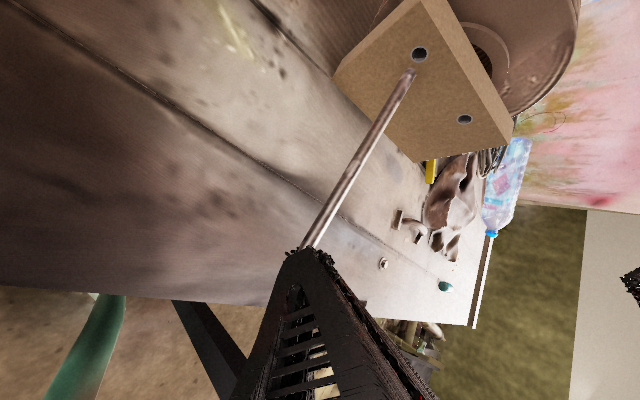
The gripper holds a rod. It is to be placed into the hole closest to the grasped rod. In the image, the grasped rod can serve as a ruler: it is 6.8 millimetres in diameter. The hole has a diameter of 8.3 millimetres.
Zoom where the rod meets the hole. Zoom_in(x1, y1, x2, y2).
zoom_in(350, 0, 480, 130)
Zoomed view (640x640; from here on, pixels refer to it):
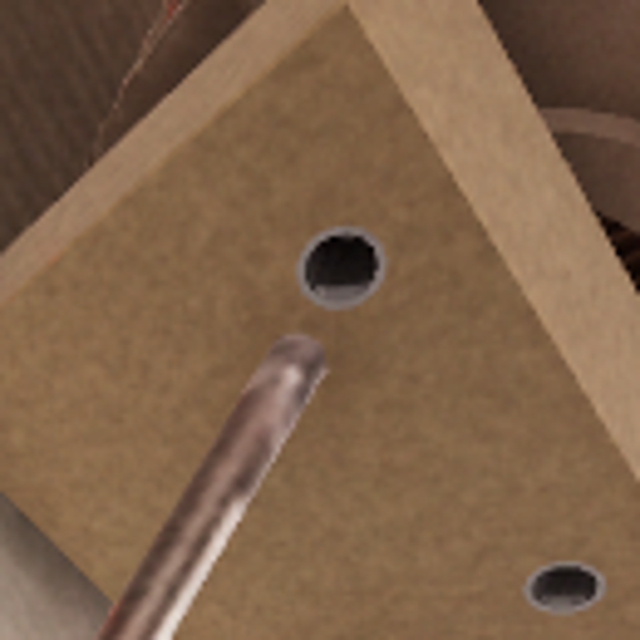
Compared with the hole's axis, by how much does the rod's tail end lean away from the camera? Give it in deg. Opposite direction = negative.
+3
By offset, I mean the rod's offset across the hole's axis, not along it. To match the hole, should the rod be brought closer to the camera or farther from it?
Farther
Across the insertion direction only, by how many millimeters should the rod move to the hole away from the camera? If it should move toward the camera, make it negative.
+3.6 mm
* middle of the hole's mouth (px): x=340, y=268
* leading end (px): x=296, y=360
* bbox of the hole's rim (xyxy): [304, 234, 377, 301]
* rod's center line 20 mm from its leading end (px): x=216, y=495
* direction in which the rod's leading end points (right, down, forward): [0.51, -0.84, 0.20]
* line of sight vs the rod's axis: 43 deg
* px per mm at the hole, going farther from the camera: 8.6
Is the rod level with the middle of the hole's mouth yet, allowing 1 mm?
no
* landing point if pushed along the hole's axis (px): x=347, y=237
